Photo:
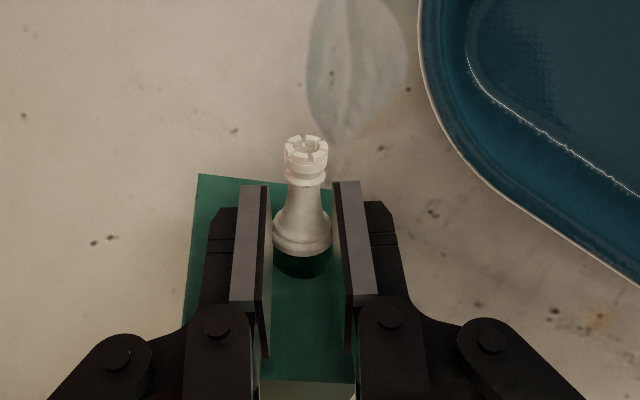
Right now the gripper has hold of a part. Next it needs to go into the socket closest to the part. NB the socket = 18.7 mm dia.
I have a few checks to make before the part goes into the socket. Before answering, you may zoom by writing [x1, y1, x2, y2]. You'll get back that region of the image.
[200, 120, 410, 330]
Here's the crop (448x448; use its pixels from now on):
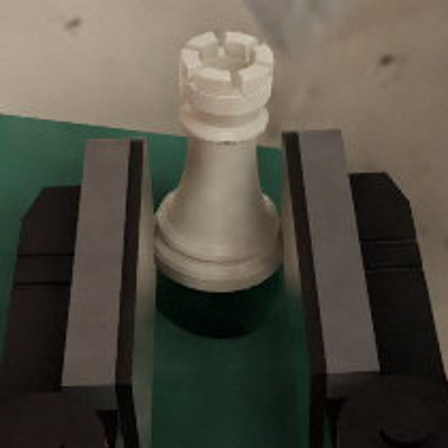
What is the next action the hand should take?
Tilt the part's back end 13 deg right and 10 deg towards the camera, pivoting on its leading end. Move the part 0.9 mm right and 2.6 mm away from the camera. Then slide it straight in.
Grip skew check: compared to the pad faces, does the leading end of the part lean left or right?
Left
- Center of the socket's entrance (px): [212, 278]
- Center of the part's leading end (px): [216, 249]
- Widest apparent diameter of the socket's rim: 140 px
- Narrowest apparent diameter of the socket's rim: 112 px
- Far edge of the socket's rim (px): [231, 227]
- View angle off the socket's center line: 37 deg
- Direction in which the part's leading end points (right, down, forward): [-0.06, 0.79, 0.60]
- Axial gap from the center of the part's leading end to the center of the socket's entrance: 9.6 mm
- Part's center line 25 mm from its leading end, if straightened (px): [265, 118]
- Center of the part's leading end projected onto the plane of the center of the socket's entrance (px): [201, 291]
